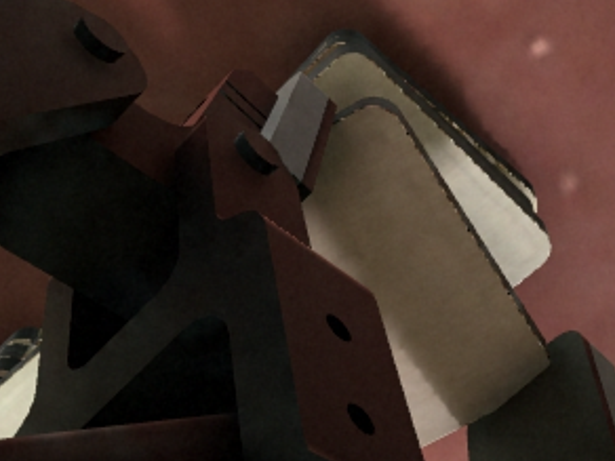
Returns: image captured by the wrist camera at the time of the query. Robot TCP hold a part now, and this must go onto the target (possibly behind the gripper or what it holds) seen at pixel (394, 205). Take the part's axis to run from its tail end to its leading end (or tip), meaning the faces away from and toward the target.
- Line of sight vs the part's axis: 25 degrees
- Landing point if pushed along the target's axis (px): (391, 209)
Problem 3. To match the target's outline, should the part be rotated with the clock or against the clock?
against
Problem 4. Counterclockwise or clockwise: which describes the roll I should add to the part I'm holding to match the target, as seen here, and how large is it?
Counterclockwise, 13°.
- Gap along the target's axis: 22.3 mm
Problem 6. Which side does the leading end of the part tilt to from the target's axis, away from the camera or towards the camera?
Away
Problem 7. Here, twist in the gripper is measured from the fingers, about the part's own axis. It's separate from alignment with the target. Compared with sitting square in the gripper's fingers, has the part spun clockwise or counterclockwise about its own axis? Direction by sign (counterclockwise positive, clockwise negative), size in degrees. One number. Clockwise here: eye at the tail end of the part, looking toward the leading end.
-14
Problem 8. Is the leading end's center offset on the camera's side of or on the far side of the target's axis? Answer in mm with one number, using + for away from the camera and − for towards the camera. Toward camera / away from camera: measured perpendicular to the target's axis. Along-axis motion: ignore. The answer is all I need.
0.8
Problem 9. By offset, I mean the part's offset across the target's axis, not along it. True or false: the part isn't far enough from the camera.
False
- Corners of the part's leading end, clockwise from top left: (211, 185), (384, 84), (559, 361), (388, 445)
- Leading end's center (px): (386, 274)
